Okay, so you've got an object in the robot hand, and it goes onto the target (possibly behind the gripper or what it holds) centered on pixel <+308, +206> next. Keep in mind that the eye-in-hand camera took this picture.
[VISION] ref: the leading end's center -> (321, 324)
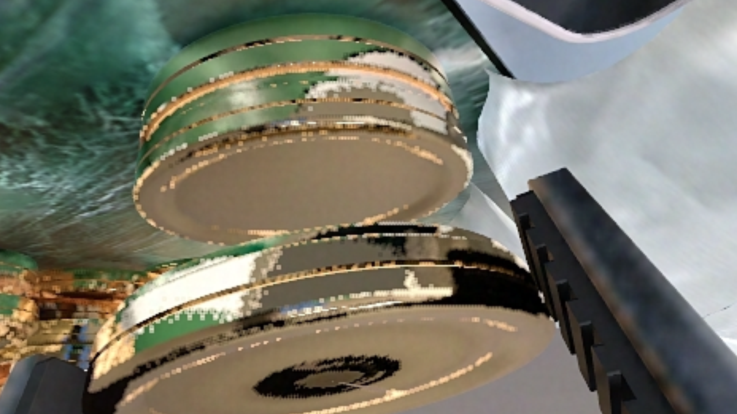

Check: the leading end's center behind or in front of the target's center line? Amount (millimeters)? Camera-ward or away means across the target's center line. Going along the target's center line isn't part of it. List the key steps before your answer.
Leading end at (321, 324), target at (308, 206)
Gap along the axis ≈ 24.9 mm
Pushed straight on, it lands at (308, 195)
Its miss has a component of 11.7 px toward the viewer
Scale that way ≈ 1.53 px/mm
Offset = 11.7 / 1.53 = 7.6 mm
Answer: in front, 7.6 mm

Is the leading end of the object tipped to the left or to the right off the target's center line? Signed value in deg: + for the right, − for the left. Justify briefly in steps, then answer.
Leading end at (321, 324)
10 mm back along its center line: (330, 387)
If it were straight, that would be at (327, 389)
The difference has a component of 3.2 px to the right
At about 5.97 px/mm, that's 3.2 / 5.97 = 0.5 mm
Its back end leans asin(0.5 / 10) = 3° that way, so its leading end points to the left
Answer: -3

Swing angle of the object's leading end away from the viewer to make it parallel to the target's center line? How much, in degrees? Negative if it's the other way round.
-13
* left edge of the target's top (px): (143, 223)
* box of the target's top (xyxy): [133, 126, 475, 248]
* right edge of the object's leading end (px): (508, 292)
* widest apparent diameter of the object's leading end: 417 px
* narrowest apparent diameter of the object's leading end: 147 px
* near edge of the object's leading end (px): (308, 226)
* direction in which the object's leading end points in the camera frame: [-0.15, -0.72, 0.68]
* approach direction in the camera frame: [-0.10, -0.86, 0.50]
